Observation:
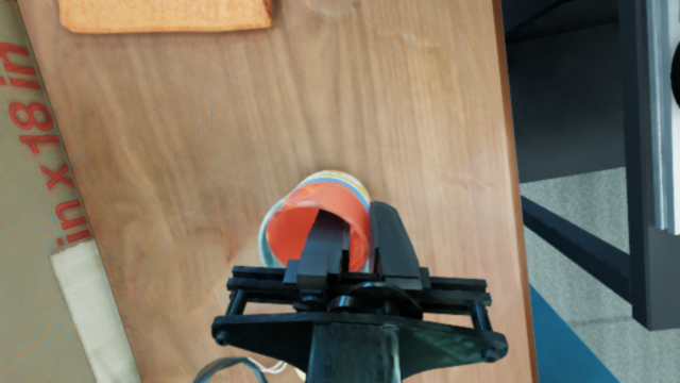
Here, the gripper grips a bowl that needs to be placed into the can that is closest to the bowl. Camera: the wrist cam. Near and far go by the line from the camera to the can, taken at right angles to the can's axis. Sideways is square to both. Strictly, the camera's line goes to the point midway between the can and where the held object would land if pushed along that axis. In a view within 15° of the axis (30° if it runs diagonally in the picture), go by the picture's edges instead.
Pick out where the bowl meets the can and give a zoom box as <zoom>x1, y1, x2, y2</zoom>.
<zoom>150, 0, 510, 360</zoom>
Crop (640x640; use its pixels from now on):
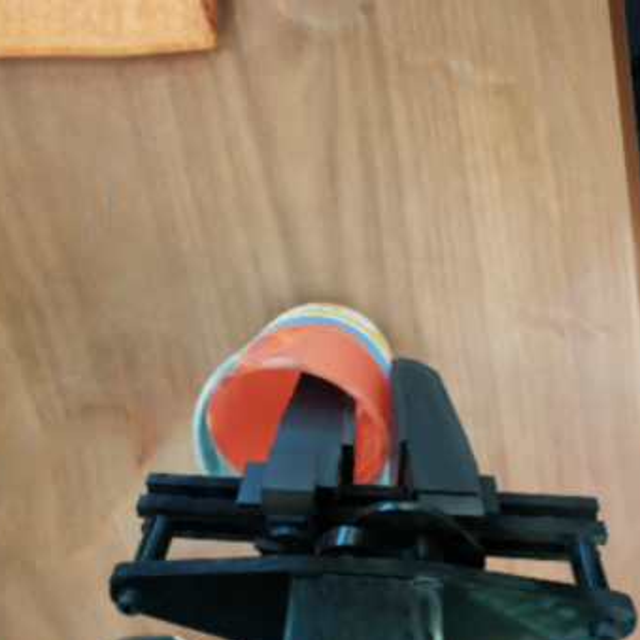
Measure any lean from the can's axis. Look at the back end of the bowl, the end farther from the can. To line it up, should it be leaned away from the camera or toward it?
Toward it
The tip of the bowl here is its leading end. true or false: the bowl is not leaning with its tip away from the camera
true
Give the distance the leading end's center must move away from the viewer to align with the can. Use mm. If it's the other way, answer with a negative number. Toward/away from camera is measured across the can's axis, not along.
29
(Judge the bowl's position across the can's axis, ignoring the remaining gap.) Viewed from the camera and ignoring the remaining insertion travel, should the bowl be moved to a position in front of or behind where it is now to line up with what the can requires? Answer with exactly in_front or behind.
behind
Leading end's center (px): [325, 361]
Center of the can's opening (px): [293, 441]
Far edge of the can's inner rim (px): [256, 521]
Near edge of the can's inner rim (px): [332, 355]
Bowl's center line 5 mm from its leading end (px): [321, 371]
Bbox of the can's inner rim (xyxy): [200, 346, 389, 531]
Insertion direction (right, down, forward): [0.09, -0.20, 0.97]
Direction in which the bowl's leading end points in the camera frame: [0.22, -0.57, 0.79]
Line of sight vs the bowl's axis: 40°
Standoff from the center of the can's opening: 8 mm
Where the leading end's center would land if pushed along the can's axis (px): [328, 355]
